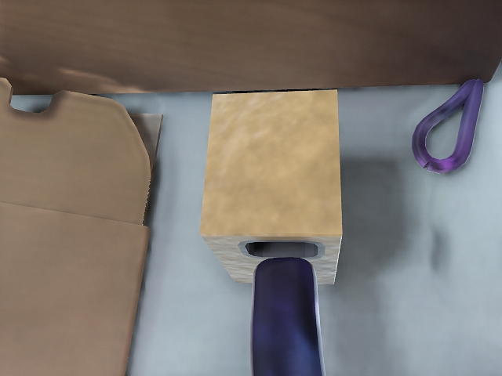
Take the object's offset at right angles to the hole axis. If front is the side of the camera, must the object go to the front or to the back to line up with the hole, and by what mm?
To the front, 3 mm.

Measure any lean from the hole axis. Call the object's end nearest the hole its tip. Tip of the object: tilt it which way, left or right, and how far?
3° to the right

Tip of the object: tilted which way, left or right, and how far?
3° to the left

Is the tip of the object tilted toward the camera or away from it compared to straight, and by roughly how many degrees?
Away from the camera, 7°

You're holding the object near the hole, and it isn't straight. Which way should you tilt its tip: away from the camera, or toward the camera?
toward
